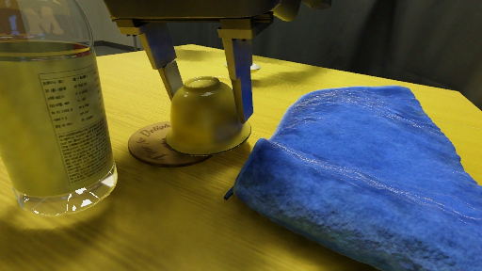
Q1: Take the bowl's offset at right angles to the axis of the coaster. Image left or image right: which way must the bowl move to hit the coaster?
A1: Image left

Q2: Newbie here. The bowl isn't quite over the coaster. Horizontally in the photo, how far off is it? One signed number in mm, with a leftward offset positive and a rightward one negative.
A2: -34.9 mm

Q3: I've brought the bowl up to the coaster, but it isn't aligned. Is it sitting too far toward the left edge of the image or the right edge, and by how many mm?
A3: The right edge, 34.9 mm

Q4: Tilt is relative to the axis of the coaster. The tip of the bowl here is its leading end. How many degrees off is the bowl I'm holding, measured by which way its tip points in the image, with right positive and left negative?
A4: 9°

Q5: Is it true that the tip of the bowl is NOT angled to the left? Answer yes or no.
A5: yes

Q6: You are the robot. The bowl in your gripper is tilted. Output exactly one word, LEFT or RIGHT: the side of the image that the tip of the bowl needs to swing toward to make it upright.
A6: LEFT

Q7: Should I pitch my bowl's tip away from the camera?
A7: No.

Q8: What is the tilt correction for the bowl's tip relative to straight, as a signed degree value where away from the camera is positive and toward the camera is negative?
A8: -2°

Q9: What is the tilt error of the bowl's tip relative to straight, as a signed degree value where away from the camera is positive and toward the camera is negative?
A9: +2°
